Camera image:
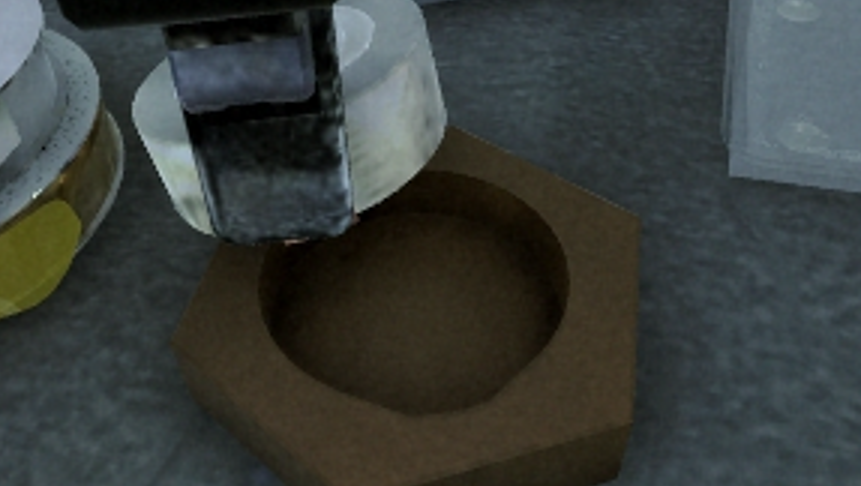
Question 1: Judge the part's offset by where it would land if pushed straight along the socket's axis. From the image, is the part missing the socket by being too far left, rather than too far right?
Yes
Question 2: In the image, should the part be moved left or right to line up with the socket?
Right
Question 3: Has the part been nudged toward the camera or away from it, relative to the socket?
Away from it
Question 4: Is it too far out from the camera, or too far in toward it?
Too far out from the camera, 24 mm.
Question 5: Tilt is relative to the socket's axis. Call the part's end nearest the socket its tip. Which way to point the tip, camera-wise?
Away from the camera.
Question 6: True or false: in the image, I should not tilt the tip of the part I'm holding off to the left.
False
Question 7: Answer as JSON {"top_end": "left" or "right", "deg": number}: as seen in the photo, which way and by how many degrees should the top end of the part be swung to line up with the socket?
{"top_end": "right", "deg": 10}
